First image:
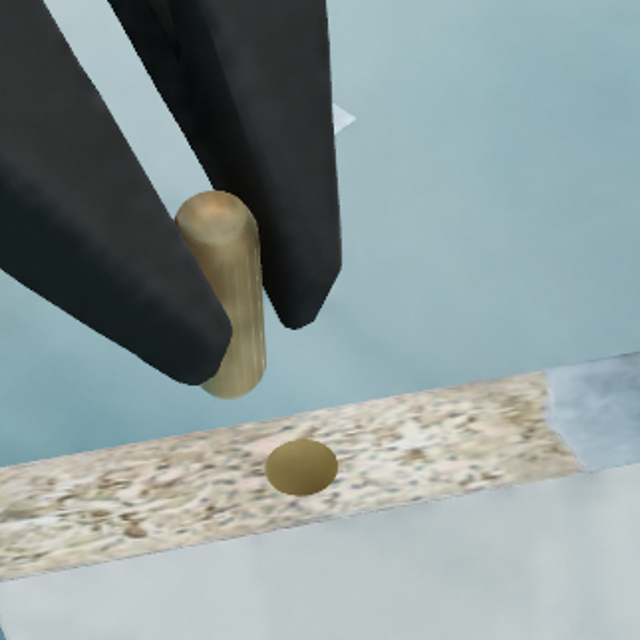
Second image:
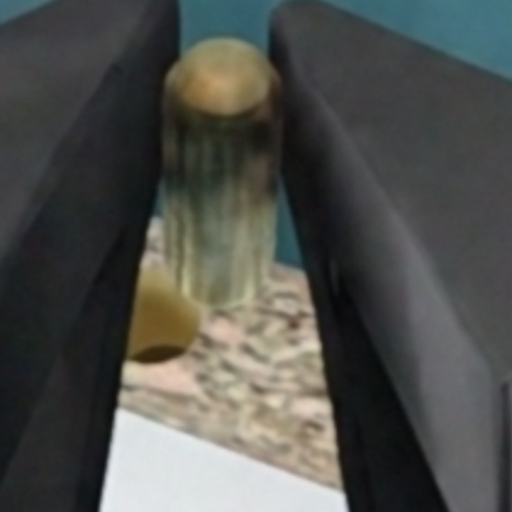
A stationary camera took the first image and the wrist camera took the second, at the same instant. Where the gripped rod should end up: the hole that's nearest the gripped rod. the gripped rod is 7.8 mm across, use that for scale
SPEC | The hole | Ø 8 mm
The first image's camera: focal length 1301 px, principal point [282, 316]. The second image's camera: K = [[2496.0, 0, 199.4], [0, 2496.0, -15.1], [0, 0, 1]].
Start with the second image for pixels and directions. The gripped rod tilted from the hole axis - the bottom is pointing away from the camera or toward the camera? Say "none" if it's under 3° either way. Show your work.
If it were straight, the gripped rod would be seen about 22° from end-on
It's seen about 30° from end-on
Its back end leans 30 - 22 = 8° away from the camera, so its bottom points toward the camera
=> Toward
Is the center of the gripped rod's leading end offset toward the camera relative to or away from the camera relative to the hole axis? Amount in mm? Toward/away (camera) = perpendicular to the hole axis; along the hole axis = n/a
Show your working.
The second image: bottom at [217, 273], hole at [150, 317]
The first image: bottom at [229, 375], hole at [301, 467]
Let g be the gap along the axis, d the offset away from the second image's camera, and s the offset to the right in the second image
s ≈ 5.5 mm
In the second image it looks 2.0 mm out along the axis: 0.36 g + 0.93 d - 0.04 s = 2.0
In the first image it looks 9.7 mm out along the axis: 0.63 g - 0.6 d - 0.5 s = 9.7
Solving: g = 16.1 mm, d = -3.8 mm
=> Toward, 3.8 mm
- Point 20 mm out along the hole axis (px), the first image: [293, 340]
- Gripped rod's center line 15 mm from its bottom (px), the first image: [220, 285]
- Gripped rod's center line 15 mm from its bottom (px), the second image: [221, 158]
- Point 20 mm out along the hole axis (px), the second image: [128, 216]
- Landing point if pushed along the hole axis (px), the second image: [228, 350]
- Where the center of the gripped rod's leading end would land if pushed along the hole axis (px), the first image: [241, 475]
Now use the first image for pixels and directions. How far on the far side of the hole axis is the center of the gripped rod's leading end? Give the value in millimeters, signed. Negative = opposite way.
-0.3
